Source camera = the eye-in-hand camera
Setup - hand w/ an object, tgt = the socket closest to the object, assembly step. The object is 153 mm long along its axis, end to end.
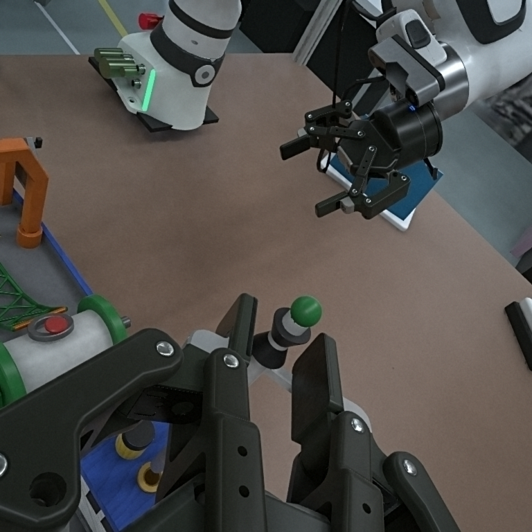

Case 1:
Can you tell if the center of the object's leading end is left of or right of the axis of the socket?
Left
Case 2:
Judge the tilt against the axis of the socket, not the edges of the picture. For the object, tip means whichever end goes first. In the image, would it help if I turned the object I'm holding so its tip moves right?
Yes
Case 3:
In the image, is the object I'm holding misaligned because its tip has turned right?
No
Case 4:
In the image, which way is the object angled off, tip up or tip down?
Tip down
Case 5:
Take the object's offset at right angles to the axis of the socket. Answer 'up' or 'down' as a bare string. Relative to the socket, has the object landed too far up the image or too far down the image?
up
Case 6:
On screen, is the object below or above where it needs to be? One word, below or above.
above
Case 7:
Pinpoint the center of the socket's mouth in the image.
(152, 476)
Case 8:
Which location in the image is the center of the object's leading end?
(156, 466)
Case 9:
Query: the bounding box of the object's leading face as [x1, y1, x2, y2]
[149, 459, 162, 473]
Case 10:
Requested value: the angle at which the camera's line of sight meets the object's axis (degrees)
27°
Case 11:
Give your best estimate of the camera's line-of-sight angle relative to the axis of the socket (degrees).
21°
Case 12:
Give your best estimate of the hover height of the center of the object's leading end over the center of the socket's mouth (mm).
12.4 mm
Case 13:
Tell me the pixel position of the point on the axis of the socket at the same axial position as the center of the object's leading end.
(158, 469)
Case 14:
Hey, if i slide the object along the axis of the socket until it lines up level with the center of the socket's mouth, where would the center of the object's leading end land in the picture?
(149, 473)
